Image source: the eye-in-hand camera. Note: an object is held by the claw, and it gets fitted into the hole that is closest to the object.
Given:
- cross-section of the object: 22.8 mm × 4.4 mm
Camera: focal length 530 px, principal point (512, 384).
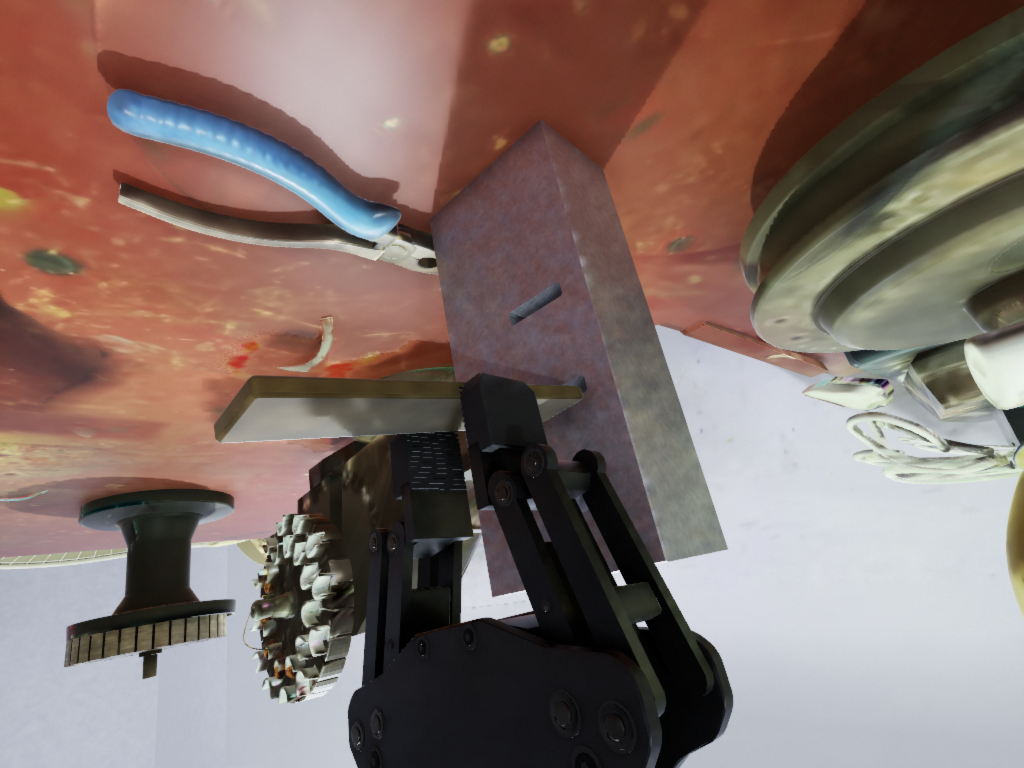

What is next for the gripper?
Tilt the object's back end 7.4° toward the top of the picture, pivoting on its leading end. Twist it 3.6° clockwise, as seen from its back end. Move the object 3.3 mm toward the top of the picture and 3.8 mm to the far side. Then guide it straight in.
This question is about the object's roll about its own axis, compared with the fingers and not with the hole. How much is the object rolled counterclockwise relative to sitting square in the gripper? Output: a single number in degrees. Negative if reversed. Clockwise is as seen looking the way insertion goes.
1.1
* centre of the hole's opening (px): (556, 396)
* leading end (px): (557, 407)
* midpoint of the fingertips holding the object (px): (455, 401)
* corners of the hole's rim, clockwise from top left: (527, 401), (583, 374), (587, 390), (530, 417)
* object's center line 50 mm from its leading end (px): (429, 408)
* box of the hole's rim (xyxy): [527, 374, 587, 417]
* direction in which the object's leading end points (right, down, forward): [0.70, 0.02, 0.71]
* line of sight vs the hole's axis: 38.5°
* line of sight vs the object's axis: 39.5°
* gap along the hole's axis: 3.2 mm
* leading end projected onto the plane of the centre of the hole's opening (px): (563, 408)
